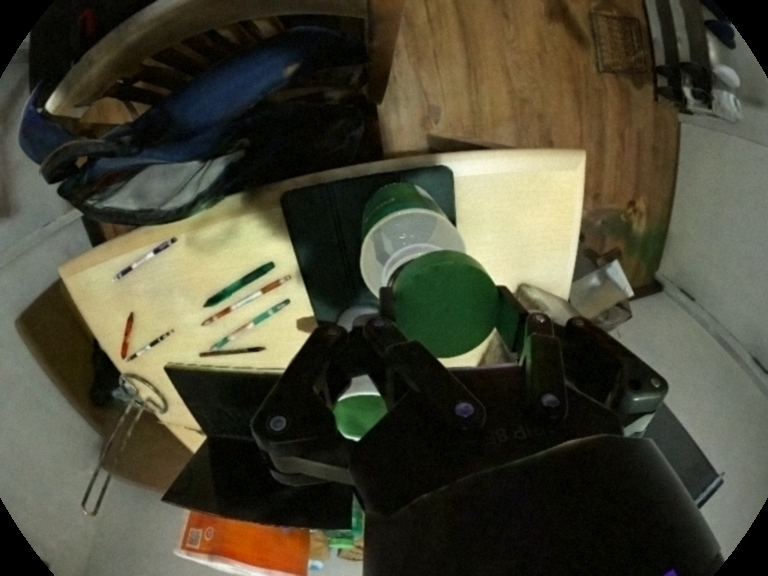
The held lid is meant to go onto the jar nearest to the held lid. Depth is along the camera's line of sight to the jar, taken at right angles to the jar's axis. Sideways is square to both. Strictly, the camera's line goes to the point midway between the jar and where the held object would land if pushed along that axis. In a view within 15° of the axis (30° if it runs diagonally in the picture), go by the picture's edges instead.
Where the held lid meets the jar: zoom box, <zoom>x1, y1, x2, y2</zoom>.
<zoom>350, 220, 530, 400</zoom>
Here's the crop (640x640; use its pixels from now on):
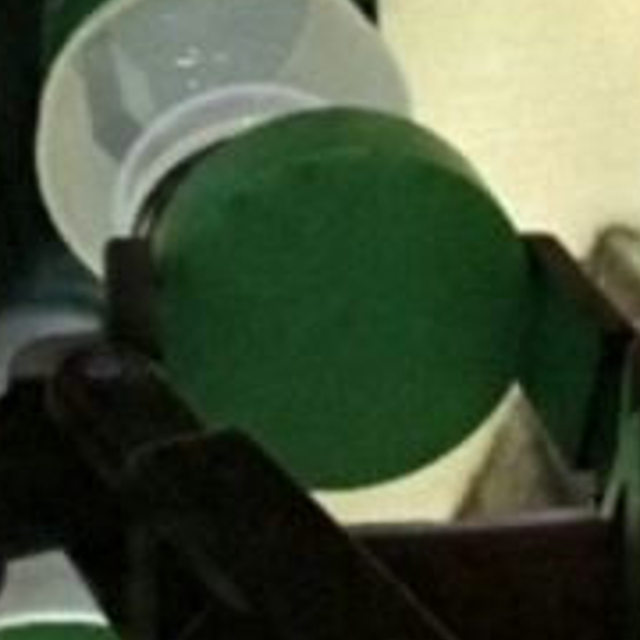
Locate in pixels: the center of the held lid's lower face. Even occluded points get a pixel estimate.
(329, 282)
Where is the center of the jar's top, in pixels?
(262, 254)
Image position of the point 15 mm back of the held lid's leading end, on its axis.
(345, 327)
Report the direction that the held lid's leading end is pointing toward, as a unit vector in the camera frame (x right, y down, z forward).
[0.00, -0.42, 0.91]
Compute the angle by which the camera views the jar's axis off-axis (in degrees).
33.7°
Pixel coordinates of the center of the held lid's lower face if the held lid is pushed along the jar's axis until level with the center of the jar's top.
(306, 224)
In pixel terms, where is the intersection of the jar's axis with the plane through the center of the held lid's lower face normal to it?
(280, 314)
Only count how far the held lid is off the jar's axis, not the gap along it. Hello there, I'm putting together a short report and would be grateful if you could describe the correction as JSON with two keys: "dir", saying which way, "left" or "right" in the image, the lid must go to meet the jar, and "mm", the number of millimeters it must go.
{"dir": "left", "mm": 9.3}
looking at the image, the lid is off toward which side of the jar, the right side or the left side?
the right side
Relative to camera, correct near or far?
Far
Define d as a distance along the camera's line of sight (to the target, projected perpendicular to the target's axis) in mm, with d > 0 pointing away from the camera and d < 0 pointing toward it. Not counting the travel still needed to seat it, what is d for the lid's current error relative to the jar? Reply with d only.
-3.0
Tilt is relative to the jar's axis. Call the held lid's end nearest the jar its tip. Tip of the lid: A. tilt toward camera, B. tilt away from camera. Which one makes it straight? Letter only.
A
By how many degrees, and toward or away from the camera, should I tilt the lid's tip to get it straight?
7.1 degrees, toward the camera.
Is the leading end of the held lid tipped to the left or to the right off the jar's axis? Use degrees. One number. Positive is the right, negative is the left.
1.0
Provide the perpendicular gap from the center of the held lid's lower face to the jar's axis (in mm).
9.8 mm
